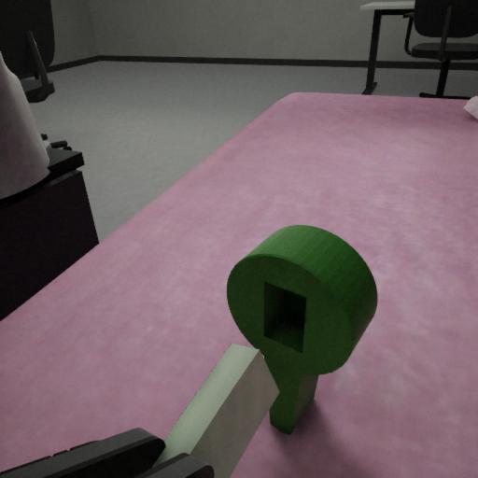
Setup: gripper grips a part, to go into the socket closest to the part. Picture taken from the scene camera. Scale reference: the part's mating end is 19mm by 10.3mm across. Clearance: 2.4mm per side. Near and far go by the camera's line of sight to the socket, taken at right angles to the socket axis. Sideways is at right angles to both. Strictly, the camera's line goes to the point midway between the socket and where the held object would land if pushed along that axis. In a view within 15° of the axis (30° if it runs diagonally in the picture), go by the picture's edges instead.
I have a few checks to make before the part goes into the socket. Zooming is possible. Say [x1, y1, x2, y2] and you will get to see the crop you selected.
[120, 208, 390, 478]
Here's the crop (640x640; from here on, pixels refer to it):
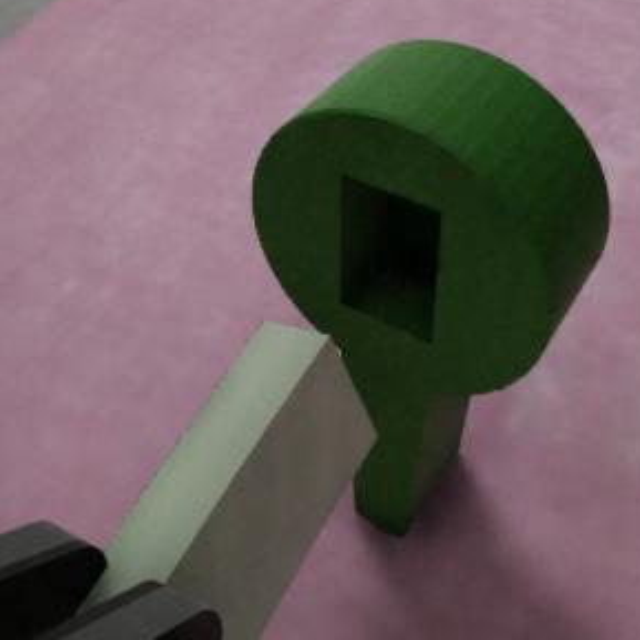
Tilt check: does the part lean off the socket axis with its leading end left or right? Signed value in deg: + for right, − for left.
-8
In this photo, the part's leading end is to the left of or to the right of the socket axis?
right
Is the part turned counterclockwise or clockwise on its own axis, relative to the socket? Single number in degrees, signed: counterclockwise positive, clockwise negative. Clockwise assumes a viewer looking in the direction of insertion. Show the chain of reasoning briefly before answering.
Across its leading end, its midline runs from (289, 370) to (355, 387)
Matched to the socket, that would run from (287, 364) to (357, 394)
So it's rolled about 15° counterclockwise
So: 15
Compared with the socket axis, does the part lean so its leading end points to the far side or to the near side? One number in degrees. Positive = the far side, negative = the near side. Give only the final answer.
-8
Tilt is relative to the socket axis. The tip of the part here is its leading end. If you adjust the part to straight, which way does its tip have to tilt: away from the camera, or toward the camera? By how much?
Away from the camera, 8 degrees
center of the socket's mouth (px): (387, 260)
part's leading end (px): (321, 378)
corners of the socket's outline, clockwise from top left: (340, 173), (441, 211), (431, 344), (340, 302)
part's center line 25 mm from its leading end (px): (211, 564)
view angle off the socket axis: 49°
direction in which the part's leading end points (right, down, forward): [0.50, -0.61, 0.62]
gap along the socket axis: 21.3 mm
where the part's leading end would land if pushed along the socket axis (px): (404, 277)
